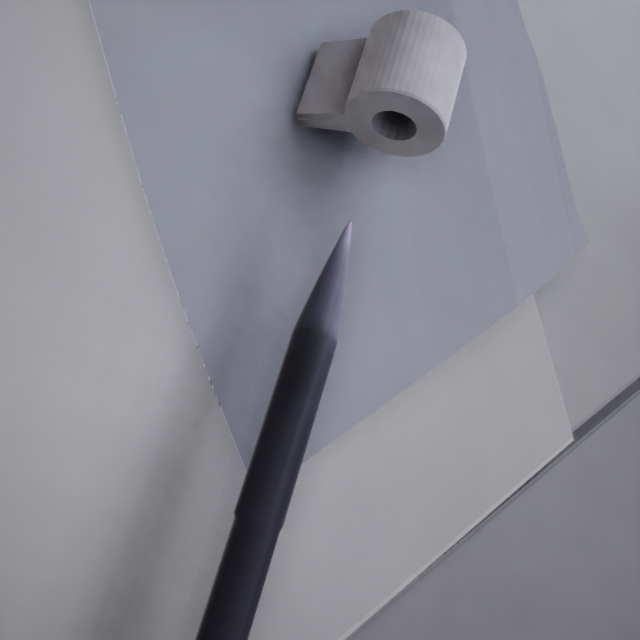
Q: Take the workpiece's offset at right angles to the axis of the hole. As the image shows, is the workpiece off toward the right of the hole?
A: No

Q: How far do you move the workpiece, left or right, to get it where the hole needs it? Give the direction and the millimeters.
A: 3.1 mm right
